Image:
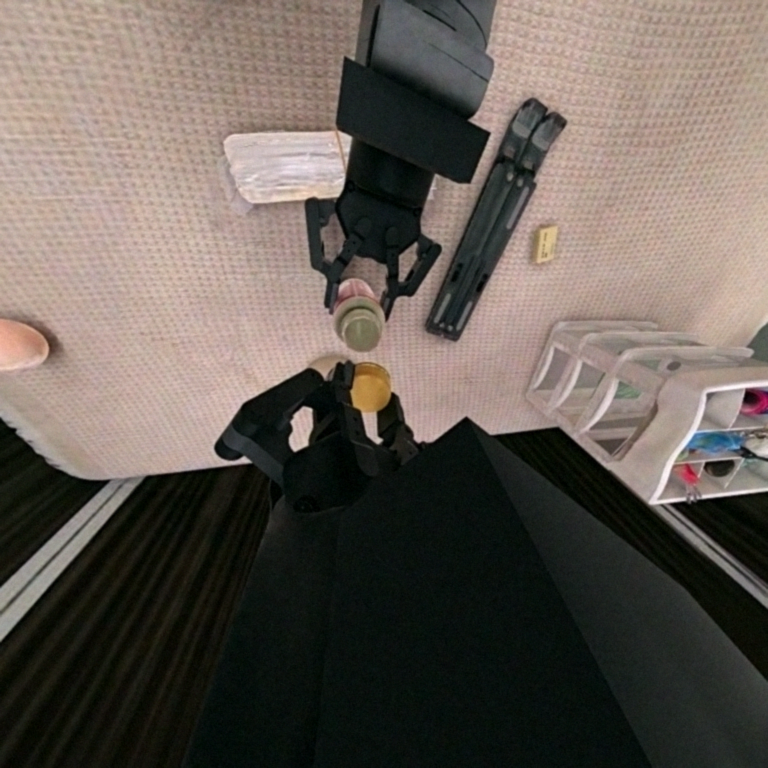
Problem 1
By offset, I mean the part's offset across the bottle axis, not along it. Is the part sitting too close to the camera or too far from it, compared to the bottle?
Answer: Too far
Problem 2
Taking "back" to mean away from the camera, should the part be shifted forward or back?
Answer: forward
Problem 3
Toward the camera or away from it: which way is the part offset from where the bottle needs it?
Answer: Away
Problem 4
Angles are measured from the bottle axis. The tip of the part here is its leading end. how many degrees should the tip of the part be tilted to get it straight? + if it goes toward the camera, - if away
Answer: -4°
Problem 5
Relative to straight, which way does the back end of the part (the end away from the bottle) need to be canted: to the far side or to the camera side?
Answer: Camera side
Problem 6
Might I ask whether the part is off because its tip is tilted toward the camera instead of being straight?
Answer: Yes
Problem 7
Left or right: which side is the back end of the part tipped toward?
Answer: Left
